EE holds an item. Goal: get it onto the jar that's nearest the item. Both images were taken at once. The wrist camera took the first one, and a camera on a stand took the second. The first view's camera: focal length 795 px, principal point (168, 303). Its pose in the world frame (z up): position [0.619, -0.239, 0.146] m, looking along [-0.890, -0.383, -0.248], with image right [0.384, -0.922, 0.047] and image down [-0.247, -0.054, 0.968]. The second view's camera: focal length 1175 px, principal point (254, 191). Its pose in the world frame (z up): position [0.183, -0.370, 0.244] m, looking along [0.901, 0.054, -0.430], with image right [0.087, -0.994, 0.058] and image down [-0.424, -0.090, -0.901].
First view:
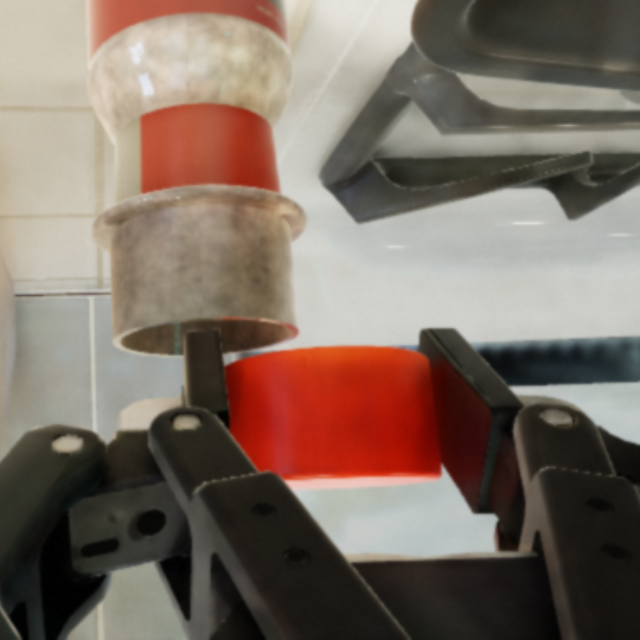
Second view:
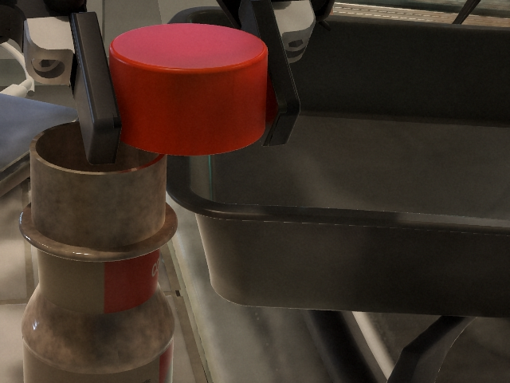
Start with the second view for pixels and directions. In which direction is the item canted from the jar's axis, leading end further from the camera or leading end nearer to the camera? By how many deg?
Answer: nearer, 1°
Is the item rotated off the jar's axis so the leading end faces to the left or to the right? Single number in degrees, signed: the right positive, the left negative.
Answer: 1
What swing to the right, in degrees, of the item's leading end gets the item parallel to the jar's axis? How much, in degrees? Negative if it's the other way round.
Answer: -1
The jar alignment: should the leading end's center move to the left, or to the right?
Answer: left
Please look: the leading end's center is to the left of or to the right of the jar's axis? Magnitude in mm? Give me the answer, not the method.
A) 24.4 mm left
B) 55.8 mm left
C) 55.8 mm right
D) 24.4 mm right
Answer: D
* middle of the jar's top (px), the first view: (205, 339)
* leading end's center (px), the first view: (321, 367)
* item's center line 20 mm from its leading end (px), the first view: (329, 466)
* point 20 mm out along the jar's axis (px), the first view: (211, 438)
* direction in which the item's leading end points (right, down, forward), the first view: [-0.03, -0.96, 0.27]
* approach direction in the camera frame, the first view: [-0.05, -0.97, 0.25]
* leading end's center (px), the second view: (188, 126)
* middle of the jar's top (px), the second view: (98, 146)
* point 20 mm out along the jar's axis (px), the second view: (99, 77)
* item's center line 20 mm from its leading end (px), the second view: (188, 57)
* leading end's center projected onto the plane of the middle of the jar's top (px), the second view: (187, 147)
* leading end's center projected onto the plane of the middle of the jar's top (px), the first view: (318, 338)
